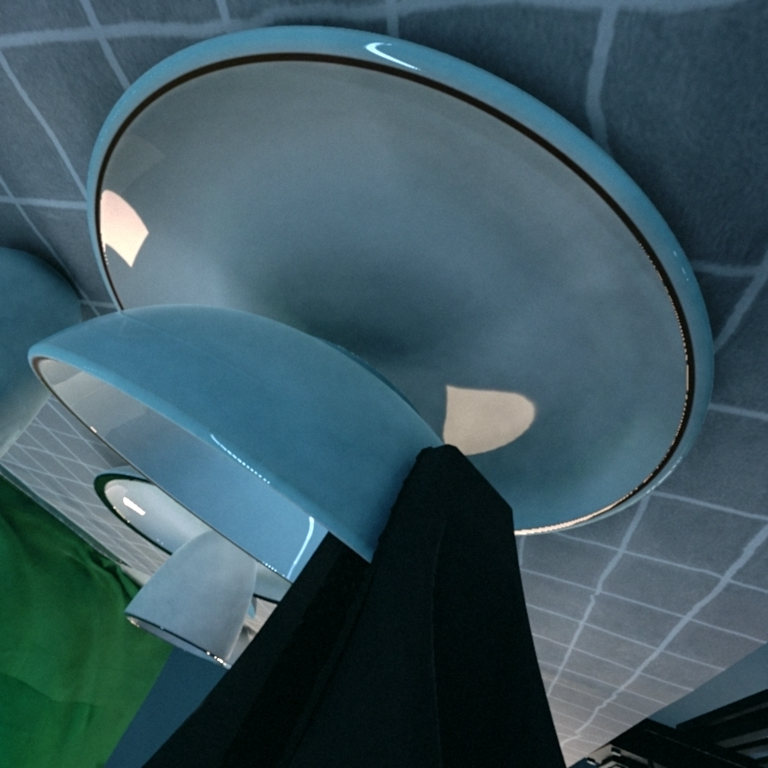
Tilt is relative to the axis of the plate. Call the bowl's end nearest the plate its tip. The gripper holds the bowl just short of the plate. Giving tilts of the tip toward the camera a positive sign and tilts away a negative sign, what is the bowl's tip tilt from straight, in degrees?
+9.2°
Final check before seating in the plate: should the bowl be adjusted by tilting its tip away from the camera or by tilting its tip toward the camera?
It should be adjusted by tilting its tip 9.2° away from the camera.
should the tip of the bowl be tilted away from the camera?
yes
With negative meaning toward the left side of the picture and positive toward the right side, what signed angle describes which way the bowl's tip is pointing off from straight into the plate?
+7.6°
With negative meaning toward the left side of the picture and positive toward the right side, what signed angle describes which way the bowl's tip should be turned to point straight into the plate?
-7.6°
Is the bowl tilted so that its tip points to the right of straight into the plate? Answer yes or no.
yes
